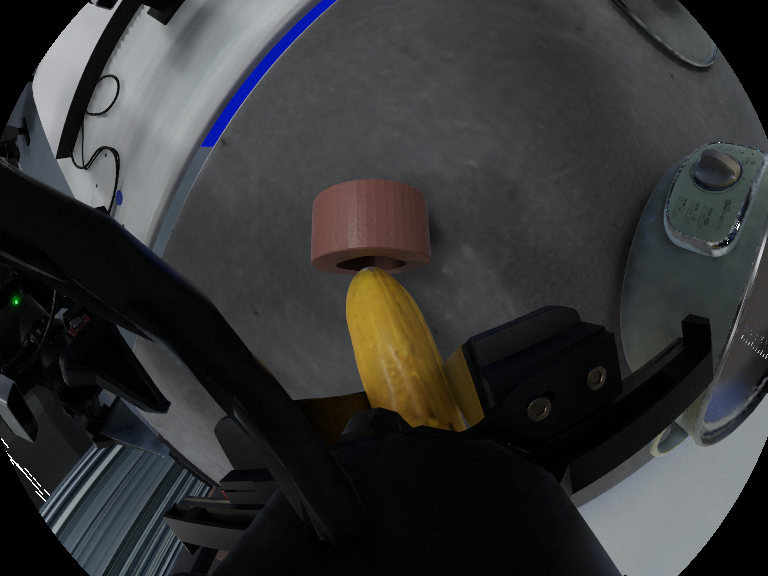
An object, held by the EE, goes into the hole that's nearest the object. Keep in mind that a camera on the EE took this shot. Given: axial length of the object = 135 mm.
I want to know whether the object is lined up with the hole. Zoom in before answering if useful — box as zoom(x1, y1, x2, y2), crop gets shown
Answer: zoom(170, 170, 480, 480)
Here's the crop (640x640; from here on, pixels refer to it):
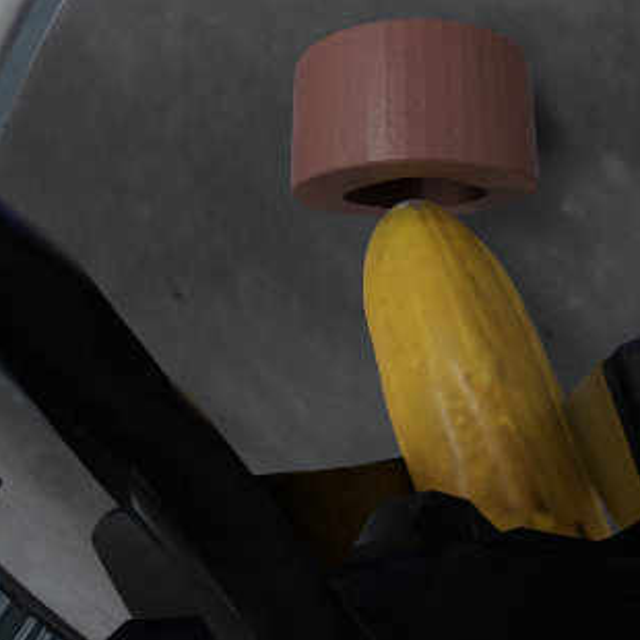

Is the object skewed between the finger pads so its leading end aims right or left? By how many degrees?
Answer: 1 deg left

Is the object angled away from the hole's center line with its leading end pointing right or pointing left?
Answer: left

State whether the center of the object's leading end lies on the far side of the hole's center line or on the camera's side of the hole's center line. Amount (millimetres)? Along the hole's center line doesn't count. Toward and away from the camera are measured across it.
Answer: Unclear from this view: somewhere between 10.0 mm to the camera's side and 0.0 mm. I'd look again from closer, or from another side.

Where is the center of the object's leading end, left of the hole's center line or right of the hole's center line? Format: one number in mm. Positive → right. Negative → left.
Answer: -3.6

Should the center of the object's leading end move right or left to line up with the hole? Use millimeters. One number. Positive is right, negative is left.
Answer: 3.6

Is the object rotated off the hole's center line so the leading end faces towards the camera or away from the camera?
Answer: away

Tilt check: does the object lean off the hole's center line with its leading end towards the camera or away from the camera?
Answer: away

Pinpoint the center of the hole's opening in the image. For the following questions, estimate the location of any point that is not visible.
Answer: (415, 195)

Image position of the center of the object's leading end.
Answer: (400, 204)

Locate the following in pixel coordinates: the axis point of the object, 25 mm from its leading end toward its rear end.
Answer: (438, 302)

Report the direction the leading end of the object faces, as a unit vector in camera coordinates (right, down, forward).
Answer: [-0.36, -0.90, 0.25]

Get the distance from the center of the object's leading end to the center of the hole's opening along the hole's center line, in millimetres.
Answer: 3.1

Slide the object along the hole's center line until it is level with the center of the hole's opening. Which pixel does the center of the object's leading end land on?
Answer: (400, 191)

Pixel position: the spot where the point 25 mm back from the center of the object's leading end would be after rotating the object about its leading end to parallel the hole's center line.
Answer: (403, 311)

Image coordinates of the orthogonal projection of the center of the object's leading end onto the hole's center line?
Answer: (415, 207)

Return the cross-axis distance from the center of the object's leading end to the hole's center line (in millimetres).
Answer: 5.6
